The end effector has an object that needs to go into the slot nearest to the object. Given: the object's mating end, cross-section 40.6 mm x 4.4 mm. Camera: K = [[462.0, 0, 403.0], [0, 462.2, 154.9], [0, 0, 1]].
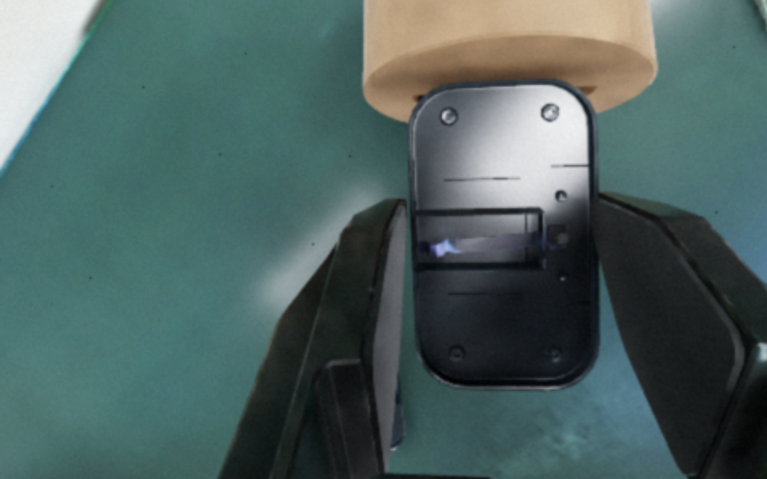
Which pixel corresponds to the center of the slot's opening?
(501, 96)

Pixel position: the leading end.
(498, 81)

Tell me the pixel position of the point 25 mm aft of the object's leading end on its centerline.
(501, 194)

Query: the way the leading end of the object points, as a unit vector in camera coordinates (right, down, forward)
[-0.04, -1.00, -0.08]

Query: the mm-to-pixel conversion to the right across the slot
4.1

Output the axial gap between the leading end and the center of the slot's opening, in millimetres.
1.8

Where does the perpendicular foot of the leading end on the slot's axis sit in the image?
(501, 103)

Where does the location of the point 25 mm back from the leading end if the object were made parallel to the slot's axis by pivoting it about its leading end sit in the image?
(503, 195)

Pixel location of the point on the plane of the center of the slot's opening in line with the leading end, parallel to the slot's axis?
(498, 73)

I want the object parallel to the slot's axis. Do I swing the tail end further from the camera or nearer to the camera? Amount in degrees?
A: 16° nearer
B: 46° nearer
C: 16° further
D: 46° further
A

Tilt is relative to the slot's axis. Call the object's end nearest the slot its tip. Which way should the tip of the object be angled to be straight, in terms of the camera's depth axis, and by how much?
Away from the camera, 16°

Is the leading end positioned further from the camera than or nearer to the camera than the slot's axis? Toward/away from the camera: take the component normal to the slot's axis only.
nearer

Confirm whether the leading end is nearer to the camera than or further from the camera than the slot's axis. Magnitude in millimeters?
16.2 mm nearer

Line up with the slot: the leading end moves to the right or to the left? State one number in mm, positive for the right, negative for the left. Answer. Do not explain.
+0.5

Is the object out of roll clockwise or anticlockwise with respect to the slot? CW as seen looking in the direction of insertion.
clockwise

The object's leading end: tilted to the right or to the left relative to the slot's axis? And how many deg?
1° right

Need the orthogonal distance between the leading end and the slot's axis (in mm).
16.2
